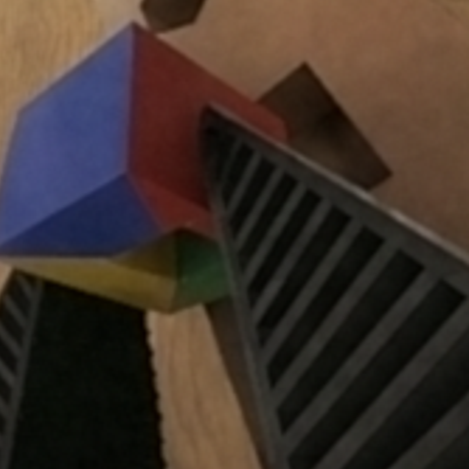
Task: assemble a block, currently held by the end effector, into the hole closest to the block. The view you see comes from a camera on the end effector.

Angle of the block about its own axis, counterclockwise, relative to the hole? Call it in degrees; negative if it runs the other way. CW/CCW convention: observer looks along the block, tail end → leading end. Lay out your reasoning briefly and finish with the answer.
Across its leading end, its midline runs from (220, 154) to (235, 292)
Matched to the hole, that would run from (209, 162) to (250, 284)
So it's rolled about 15° clockwise
So: -15

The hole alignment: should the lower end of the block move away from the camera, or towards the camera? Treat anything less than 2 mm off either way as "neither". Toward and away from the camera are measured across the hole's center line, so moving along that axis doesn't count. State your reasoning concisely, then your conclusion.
Leading end at (227, 216), hole at (274, 164)
Gap along the axis ≈ 4.7 mm
Pushed straight in, it lands at (241, 220)
Its miss has a component of 13.6 px away from the camera
Scale that way ≈ 4.98 px/mm
Offset = 13.6 / 4.98 = 2.7 mm
So: Towards

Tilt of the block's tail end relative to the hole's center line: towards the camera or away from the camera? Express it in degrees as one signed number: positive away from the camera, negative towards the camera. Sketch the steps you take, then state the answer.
If it were straight, the block would be seen about 33° from end-on
It's seen about 45° from end-on
Its tail end leans 45 - 33 = 12° away from the camera, so its leading end points towards the camera
So: 12

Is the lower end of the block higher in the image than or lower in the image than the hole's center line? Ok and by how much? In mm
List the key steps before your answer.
Leading end at (227, 216), hole at (274, 164)
Gap along the axis ≈ 4.7 mm
Pushed straight in, it lands at (241, 220)
Its miss has a component of 65.5 px down in the image
Scale that way ≈ 5.77 px/mm
Offset = 65.5 / 5.77 = 11.4 mm
So: 11.4 mm lower

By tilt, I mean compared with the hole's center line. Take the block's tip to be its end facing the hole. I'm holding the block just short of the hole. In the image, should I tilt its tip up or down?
Up

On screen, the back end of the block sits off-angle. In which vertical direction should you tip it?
Down
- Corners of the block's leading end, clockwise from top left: (166, 183), (283, 120), (317, 263), (167, 316)
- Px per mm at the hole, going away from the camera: 5.0
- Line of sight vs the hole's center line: 30°
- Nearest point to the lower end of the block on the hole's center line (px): (262, 157)
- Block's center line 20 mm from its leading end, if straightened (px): (155, 191)
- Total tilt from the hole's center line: 12°
